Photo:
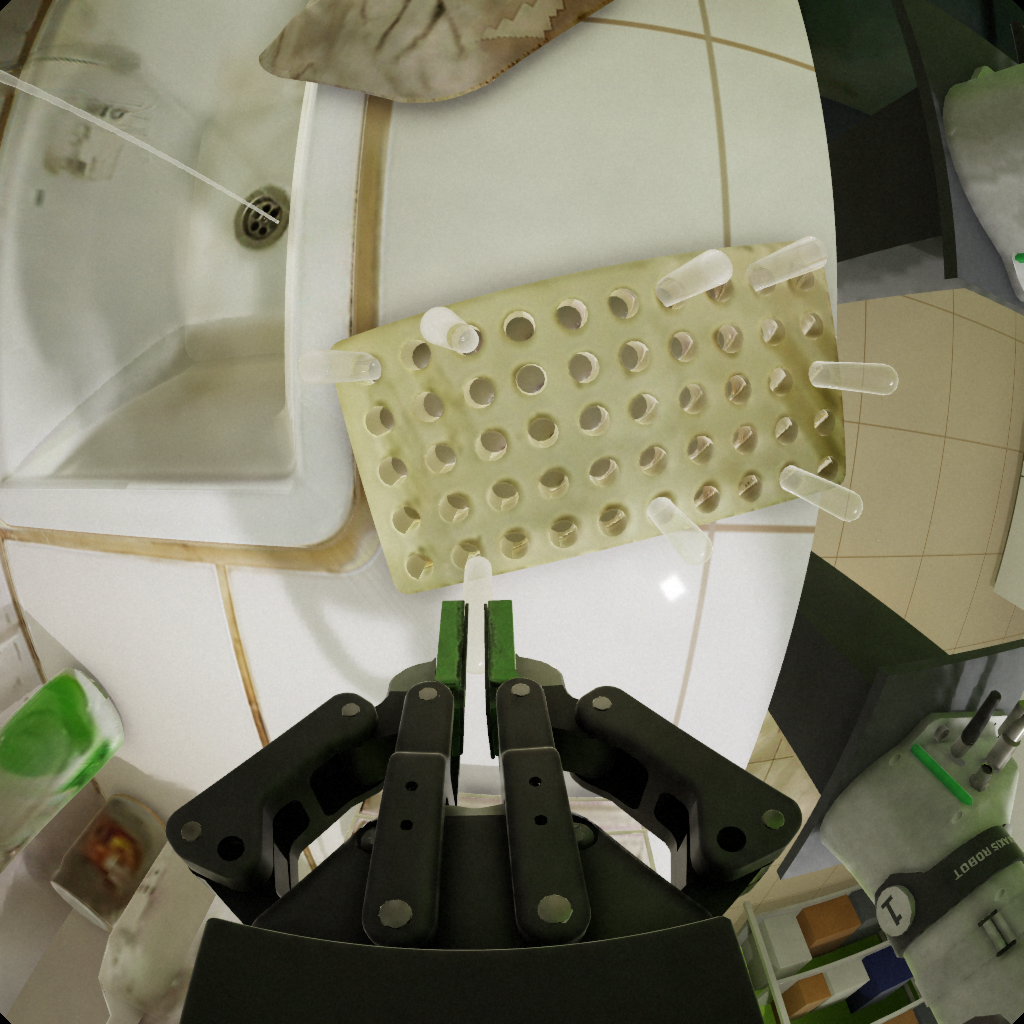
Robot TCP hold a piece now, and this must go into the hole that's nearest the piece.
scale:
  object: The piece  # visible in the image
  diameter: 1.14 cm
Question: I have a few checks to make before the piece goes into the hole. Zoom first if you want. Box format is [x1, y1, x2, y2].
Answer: [460, 520, 570, 630]
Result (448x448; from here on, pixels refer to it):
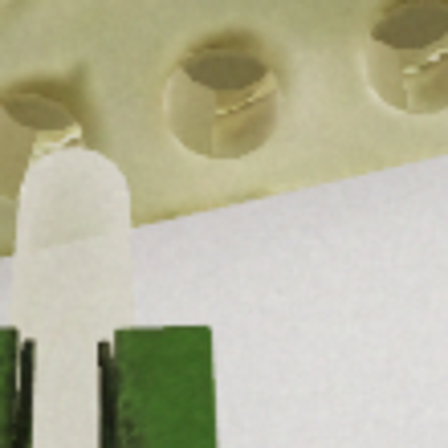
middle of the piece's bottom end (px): [74, 197]
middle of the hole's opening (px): [25, 148]
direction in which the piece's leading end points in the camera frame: [-0.05, -0.29, 0.96]
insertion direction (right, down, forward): [0.02, -0.28, 0.96]
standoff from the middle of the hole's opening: 3 mm
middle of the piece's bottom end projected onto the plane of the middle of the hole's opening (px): [77, 184]
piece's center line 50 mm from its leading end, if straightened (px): [21, 436]
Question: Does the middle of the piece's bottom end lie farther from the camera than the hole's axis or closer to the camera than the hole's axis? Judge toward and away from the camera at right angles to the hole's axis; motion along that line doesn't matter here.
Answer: farther
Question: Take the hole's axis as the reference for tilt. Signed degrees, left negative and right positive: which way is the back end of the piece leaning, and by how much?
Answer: +4°
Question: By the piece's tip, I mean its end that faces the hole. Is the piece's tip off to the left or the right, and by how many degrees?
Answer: The left, 4°
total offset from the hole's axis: 7 mm
